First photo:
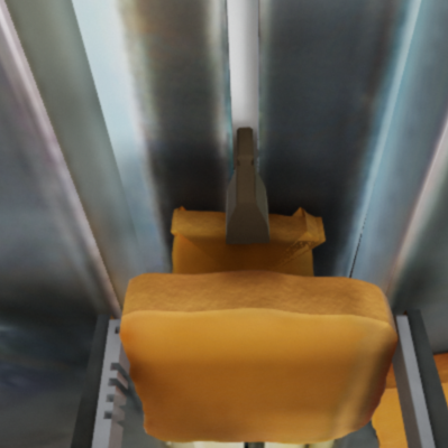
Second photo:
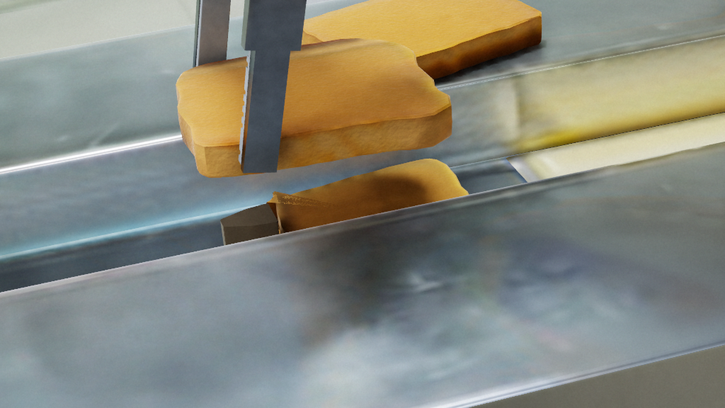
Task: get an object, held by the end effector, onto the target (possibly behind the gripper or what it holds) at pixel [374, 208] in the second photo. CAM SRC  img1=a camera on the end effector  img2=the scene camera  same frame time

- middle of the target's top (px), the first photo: x=245, y=293
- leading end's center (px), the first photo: x=256, y=354
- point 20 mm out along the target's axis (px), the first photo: x=246, y=334
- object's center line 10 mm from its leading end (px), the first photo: x=257, y=383
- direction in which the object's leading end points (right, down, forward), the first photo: [0.02, -0.74, 0.67]
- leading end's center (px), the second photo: x=307, y=119
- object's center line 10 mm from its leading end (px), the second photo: x=305, y=94
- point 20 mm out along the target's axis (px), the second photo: x=370, y=162
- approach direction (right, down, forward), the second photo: [0.07, 0.87, 0.48]
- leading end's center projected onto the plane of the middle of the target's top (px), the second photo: x=317, y=216
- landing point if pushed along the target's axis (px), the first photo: x=252, y=260
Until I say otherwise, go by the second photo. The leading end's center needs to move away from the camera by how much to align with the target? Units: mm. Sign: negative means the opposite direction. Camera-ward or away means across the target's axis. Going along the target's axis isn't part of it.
2
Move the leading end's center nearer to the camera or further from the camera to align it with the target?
further
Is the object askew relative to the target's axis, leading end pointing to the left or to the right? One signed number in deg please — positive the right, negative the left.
-0.9
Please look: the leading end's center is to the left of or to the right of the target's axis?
left
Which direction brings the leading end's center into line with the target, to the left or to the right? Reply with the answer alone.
right
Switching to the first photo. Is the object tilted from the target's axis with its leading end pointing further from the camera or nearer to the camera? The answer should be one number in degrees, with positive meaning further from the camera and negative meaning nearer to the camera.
-0.9
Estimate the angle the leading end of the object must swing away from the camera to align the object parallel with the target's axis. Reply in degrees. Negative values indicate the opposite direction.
0.9
